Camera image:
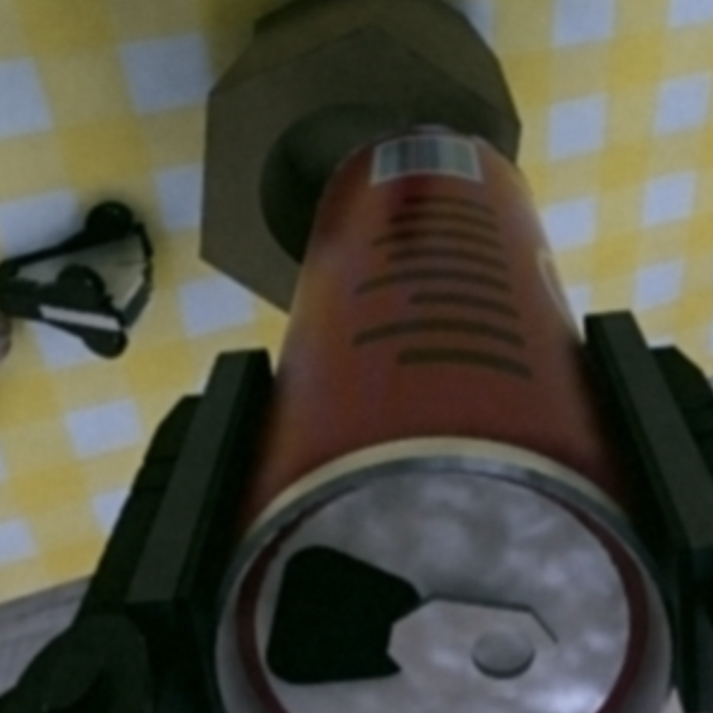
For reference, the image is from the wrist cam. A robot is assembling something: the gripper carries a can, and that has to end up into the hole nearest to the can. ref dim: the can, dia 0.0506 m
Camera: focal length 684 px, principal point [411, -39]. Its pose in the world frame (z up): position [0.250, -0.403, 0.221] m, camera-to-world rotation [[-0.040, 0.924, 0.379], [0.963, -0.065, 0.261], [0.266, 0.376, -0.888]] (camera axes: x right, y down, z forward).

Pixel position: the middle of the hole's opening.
[356, 194]
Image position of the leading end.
[426, 224]
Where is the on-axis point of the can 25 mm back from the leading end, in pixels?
[429, 295]
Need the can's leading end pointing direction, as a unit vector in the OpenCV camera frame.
[0.00, -0.17, 0.99]
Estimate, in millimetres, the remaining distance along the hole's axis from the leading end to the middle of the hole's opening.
25.8 mm
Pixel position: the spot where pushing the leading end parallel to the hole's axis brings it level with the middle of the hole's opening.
[425, 170]
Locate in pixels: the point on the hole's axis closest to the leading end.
[346, 252]
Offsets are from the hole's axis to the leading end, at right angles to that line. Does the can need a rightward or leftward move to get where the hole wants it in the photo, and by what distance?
Leftward, 17.9 mm
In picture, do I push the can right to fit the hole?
No
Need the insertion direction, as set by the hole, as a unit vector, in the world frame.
[0.20, 0.28, -0.94]
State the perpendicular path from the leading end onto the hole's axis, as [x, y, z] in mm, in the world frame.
[7.7, -17.9, -3.7]
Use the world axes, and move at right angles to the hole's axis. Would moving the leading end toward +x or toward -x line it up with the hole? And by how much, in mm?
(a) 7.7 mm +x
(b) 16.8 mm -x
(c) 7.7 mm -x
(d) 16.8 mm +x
a
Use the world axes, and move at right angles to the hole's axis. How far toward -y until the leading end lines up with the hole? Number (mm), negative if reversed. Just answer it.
17.9
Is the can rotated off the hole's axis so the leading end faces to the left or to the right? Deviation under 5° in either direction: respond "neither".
neither
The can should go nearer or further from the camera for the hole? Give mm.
Further, 8.6 mm.
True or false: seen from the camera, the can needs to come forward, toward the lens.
False
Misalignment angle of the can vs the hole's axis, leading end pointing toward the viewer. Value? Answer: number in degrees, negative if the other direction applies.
-1
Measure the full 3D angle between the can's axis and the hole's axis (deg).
1
